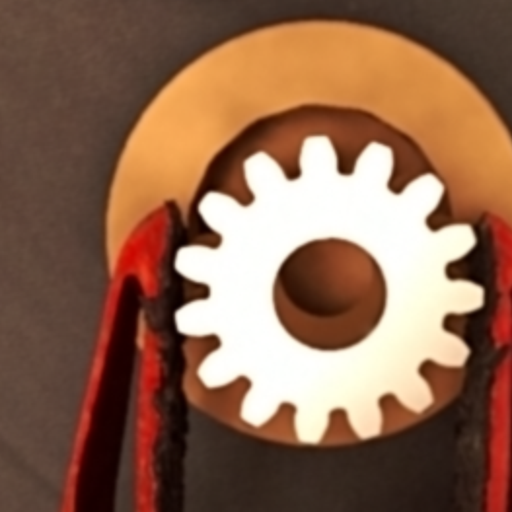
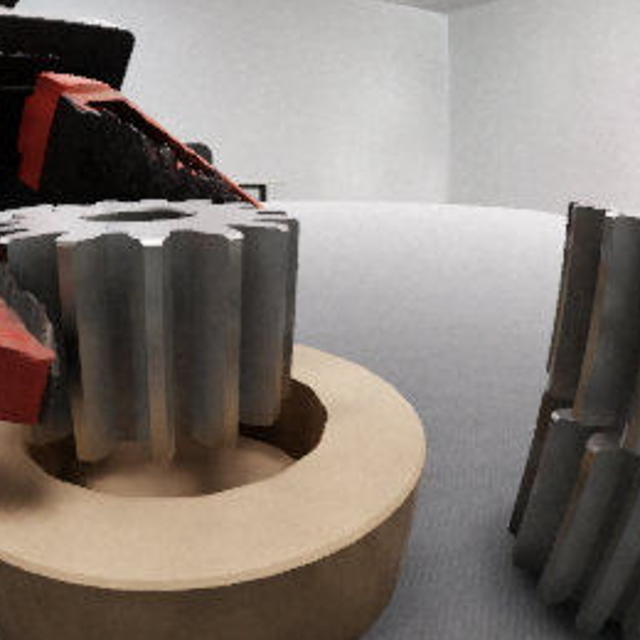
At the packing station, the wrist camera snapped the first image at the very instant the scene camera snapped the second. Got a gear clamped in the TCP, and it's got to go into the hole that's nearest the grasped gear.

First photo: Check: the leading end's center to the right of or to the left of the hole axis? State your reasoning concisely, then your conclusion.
Leading end at [325, 270], hole at [321, 240]
Gap along the axis ≈ 2.8 mm
Pushed straight in, it lands at [325, 267]
Its miss has a component of 4.7 px to the right
Scale that way ≈ 6.07 px/mm
Offset = 4.7 / 6.07 = 0.8 mm
So: Right
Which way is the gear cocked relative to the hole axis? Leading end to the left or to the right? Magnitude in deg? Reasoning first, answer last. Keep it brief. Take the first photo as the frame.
Leading end at [325, 270]
20 mm back along its center line: [328, 288]
If it were straight, that would be at [327, 294]
The difference has a component of 0.7 px to the right
At about 7.18 px/mm, that's 0.7 / 7.18 = 0.1 mm
Its tail end leans asin(0.1 / 20) = 0° that way
So: 0°
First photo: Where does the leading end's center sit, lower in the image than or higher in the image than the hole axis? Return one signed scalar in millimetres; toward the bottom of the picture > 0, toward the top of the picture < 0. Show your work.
Leading end at [325, 270], hole at [321, 240]
Gap along the axis ≈ 2.8 mm
Pushed straight in, it lands at [325, 267]
Its miss has a component of 27.3 px toward the bottom of the picture
Scale that way ≈ 6.02 px/mm
Offset = 27.3 / 6.02 = 4.5 mm
So: +4.5
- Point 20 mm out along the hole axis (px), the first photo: [322, 258]
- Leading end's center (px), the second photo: [144, 387]
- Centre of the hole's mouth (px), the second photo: [172, 409]
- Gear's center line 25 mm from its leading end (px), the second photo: [138, 215]
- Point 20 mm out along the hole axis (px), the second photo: [165, 273]
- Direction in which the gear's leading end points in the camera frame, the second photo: [-0.01, 0.92, 0.39]
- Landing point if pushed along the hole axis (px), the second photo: [146, 404]
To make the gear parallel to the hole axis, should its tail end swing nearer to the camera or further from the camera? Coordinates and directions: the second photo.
Further
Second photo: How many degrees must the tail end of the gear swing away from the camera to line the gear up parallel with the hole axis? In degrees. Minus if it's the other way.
+2
